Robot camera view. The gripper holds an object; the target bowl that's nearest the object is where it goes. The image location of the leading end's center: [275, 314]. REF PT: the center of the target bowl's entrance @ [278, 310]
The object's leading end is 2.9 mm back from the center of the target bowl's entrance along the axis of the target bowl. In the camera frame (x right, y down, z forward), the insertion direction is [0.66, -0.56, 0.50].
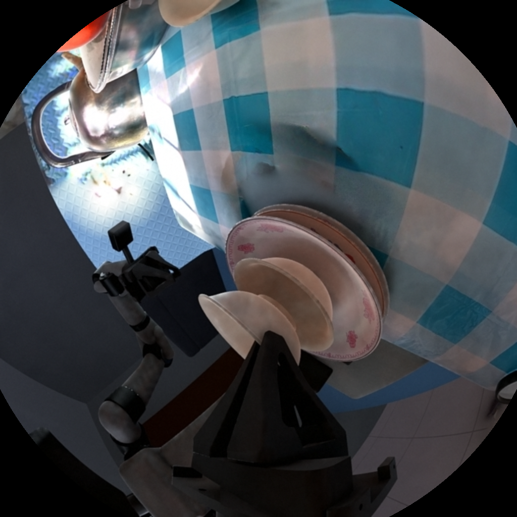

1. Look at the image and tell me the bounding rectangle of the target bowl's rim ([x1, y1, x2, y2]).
[236, 262, 329, 348]
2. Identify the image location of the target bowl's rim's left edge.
[236, 272]
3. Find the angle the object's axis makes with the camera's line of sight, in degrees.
68 degrees
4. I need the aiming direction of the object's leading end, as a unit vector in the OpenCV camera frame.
[0.68, -0.55, 0.49]
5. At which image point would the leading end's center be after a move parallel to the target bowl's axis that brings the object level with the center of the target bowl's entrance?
[277, 312]
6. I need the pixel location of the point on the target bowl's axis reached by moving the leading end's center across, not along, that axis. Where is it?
[276, 312]
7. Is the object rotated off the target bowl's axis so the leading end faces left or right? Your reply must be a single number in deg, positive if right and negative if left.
1
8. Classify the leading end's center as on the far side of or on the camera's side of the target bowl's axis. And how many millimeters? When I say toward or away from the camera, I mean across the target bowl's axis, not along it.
Can't tell exactly from this view: somewhere between 1.0 mm to the camera's side and 9.0 mm to the far side. I'd look again from closer, or from another side.
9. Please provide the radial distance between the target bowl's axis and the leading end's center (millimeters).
4.5 mm
